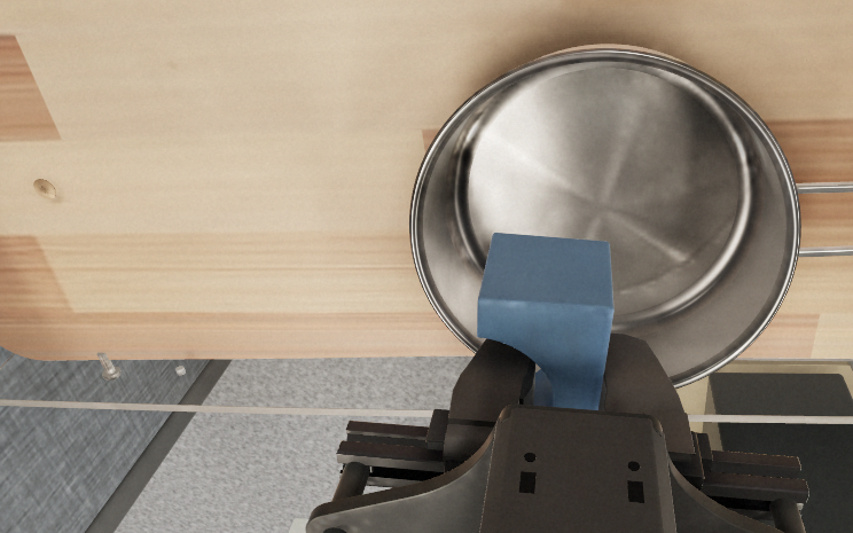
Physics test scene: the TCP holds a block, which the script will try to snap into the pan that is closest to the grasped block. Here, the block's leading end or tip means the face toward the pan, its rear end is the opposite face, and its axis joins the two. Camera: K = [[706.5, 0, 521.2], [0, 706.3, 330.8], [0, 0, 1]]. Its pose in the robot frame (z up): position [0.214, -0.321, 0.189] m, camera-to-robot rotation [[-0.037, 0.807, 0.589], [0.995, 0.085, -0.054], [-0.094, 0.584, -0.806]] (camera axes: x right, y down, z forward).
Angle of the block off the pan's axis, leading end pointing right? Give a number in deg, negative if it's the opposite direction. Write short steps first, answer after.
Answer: Leading end at [543, 332]
20 mm back along its center line: [539, 379]
If it were straight, that would be at [537, 378]
The difference has a component of 1.7 px right
At about 3.93 px/mm, that's 1.7 / 3.93 = 0.4 mm
Its rear end leans asin(0.4 / 20) = 1° that way, so its leading end points left
Answer: -1

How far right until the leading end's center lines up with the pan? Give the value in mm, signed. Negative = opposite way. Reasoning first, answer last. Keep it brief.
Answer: Leading end at [543, 332], pan at [599, 250]
Gap along the axis ≈ 1.8 mm
Pushed straight in, it lands at [543, 328]
Its miss has a component of 50.2 px left
Scale that way ≈ 3.74 px/mm
Offset = 50.2 / 3.74 = 13.4 mm
Answer: 13.4

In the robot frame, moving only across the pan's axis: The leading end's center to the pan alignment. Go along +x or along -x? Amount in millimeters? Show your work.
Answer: Move right ≈ 13.4 mm, along [-0.02, 1.00, 0.00]
Move farther from the camera ≈ -25.9 mm, along [1.00, 0.02, 0.00]
x: 13.4 × -0.02 + -25.9 × 1.0 = -26.2 mm
Answer: -x, 26.2 mm

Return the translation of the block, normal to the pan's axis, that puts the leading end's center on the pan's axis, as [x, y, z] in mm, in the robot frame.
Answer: [-26.1, 12.9, 0.0]

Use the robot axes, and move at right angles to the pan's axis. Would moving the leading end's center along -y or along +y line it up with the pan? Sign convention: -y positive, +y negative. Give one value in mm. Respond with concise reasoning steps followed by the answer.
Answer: Move right ≈ 13.4 mm, along [-0.02, 1.00, 0.00]
Move farther from the camera ≈ -25.9 mm, along [1.00, 0.02, 0.00]
y: 13.4 × 1.0 + -25.9 × 0.02 = 12.9 mm
Answer: -12.9

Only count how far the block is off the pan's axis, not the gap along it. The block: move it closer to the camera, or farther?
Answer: Closer

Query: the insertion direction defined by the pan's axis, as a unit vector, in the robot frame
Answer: [0.00, 0.00, -1.00]

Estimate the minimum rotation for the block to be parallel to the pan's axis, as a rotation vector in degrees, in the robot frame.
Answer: [1, -1, 0]

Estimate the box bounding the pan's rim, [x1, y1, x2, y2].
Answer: [419, 60, 790, 391]

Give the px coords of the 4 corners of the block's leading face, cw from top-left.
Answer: [492, 231], [611, 240], [585, 417], [487, 408]

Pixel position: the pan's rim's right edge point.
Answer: [788, 262]

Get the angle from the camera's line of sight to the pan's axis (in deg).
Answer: 29°

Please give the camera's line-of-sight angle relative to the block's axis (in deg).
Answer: 37°

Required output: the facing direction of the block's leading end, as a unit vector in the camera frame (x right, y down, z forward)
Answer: [0.07, -0.60, 0.80]
